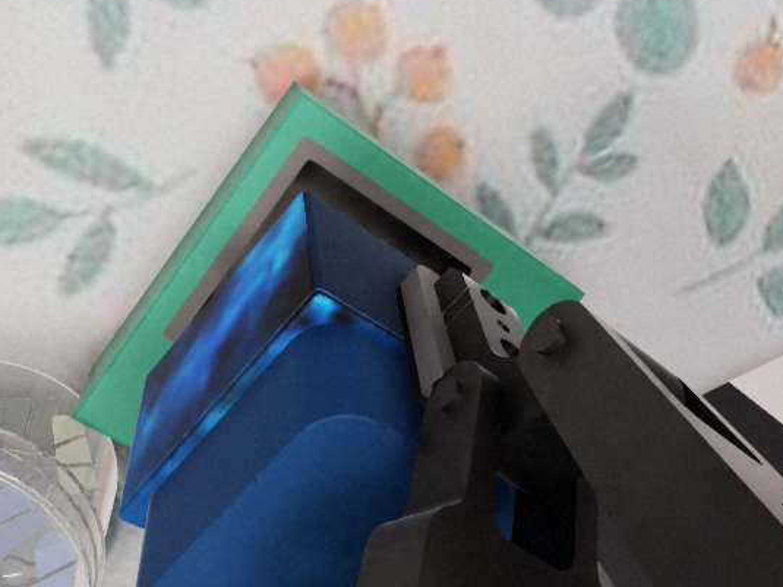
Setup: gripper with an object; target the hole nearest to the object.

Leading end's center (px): (327, 349)
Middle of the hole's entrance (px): (333, 299)
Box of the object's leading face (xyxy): [142, 188, 504, 476]
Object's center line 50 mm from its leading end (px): (352, 528)
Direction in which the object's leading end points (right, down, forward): [-0.14, -0.45, 0.88]
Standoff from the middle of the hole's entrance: 44.8 mm
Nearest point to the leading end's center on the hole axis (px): (356, 372)
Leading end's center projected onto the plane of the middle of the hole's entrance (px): (310, 280)

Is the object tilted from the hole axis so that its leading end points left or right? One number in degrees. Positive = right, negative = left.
4

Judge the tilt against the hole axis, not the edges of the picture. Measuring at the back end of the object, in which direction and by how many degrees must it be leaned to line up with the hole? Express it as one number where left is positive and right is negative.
-4°

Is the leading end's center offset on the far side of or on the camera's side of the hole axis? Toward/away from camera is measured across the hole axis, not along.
Camera's side

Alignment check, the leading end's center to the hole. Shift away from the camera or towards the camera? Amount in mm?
Away, 8.2 mm

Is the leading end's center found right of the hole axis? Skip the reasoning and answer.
No

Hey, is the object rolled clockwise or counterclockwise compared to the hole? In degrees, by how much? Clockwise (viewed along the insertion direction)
Clockwise, 1°

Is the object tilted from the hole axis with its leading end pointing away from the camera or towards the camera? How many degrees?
Towards, 11°

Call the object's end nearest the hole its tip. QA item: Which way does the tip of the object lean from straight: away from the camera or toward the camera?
The tip leans 11° toward the camera.
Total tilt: 12°
